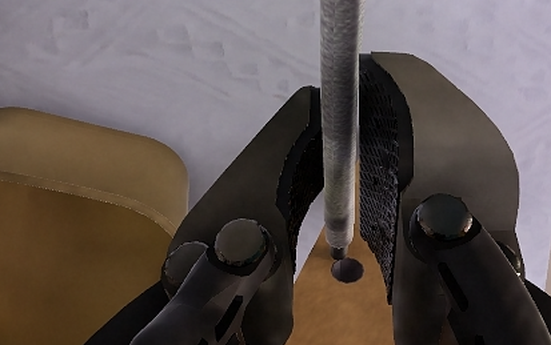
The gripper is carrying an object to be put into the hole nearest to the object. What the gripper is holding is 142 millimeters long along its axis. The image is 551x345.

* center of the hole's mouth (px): (347,270)
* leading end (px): (338,252)
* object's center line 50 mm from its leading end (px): (340,159)
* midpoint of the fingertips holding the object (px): (339,91)
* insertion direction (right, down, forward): [-0.01, 0.92, 0.39]
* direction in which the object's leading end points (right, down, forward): [-0.01, 0.77, 0.64]
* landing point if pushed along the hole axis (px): (338,255)
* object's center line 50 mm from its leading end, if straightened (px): (339,125)
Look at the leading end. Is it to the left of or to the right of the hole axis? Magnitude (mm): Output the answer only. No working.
left, 3.1 mm
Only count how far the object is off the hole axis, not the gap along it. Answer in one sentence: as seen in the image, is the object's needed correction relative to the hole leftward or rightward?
Its needed correction is rightward.
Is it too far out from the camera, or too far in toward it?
Too far out from the camera, 6.4 mm.
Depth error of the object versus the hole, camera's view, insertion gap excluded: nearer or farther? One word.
farther
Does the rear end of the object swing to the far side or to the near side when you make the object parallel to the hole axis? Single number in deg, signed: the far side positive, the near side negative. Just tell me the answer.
17
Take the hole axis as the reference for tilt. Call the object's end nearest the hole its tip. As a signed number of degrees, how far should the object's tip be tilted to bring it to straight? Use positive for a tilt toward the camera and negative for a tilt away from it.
+17°
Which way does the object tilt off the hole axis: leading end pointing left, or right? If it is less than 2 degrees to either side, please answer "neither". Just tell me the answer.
neither
